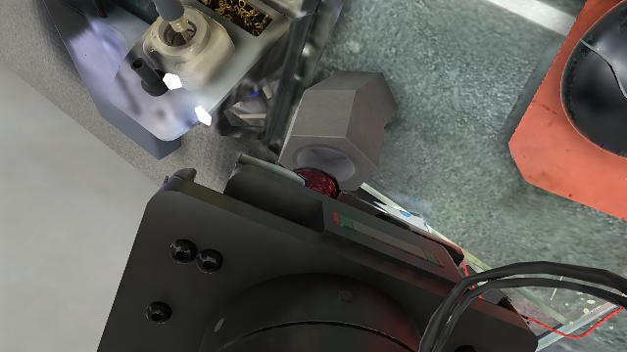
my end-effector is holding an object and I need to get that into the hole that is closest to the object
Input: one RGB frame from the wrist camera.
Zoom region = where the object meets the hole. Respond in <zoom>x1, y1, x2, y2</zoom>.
<zoom>250, 90, 380, 220</zoom>
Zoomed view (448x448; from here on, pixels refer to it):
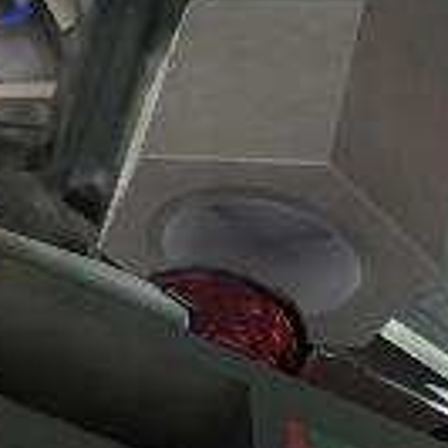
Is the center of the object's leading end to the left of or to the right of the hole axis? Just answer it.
left
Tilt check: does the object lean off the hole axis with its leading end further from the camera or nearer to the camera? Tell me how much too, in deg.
further, 13°
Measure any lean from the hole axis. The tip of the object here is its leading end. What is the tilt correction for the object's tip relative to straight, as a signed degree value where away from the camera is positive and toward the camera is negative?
-13°
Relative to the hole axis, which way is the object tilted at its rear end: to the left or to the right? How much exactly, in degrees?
right, 1°
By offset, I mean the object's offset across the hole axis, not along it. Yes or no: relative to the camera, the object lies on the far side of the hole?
Yes
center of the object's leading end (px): (211, 333)
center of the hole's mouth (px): (260, 260)
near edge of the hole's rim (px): (276, 202)
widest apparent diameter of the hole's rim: 202 px
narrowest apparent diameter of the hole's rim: 112 px
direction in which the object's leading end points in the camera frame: [0.16, -0.69, 0.71]
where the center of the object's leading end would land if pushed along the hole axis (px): (230, 263)
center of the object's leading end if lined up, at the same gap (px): (243, 331)
